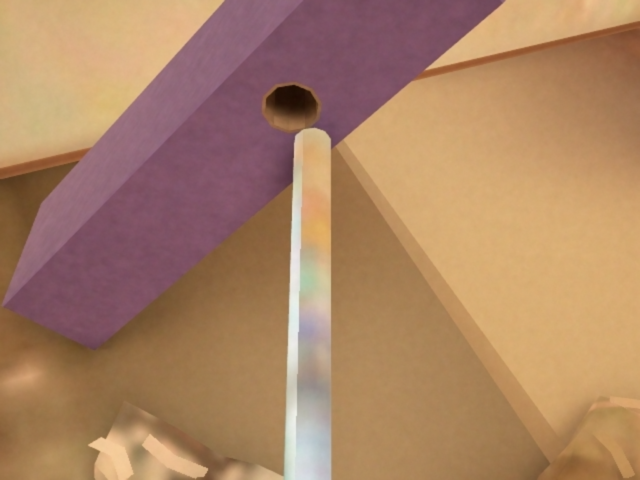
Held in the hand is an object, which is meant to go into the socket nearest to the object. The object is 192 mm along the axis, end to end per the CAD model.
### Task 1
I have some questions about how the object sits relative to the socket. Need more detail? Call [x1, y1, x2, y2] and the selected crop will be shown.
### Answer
[170, 50, 390, 270]
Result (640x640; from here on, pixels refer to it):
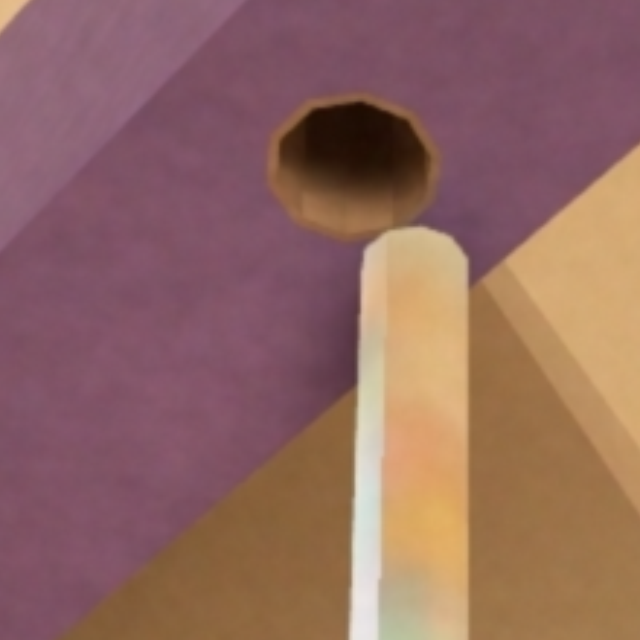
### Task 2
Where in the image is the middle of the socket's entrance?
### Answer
[353, 169]
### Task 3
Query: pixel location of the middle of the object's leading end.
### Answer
[414, 246]
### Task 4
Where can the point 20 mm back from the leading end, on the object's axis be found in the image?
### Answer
[410, 496]
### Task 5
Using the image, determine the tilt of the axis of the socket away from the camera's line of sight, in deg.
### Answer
34 deg
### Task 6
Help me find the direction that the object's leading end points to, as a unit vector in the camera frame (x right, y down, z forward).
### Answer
[0.00, -0.79, 0.62]
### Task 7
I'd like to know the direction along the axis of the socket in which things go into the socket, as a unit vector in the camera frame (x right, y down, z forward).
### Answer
[-0.02, -0.69, 0.72]
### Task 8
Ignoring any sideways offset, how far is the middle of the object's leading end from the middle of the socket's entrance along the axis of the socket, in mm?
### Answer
2 mm
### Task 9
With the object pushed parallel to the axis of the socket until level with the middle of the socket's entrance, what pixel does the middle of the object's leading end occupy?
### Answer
[414, 229]
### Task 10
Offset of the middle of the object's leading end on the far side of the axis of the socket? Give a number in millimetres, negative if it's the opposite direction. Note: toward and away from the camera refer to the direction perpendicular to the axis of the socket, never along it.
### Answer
4
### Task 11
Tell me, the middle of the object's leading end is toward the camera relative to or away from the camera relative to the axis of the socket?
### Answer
away
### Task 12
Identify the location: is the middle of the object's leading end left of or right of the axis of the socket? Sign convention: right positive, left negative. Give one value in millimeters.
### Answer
4
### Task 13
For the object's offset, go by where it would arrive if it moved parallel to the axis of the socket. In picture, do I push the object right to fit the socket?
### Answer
No
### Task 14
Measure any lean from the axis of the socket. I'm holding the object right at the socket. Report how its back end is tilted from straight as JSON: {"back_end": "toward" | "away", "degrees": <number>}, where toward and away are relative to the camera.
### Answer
{"back_end": "away", "degrees": 8}
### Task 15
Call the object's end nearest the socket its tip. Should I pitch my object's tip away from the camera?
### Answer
Yes.
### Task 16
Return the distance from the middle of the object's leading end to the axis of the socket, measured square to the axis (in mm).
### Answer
6 mm
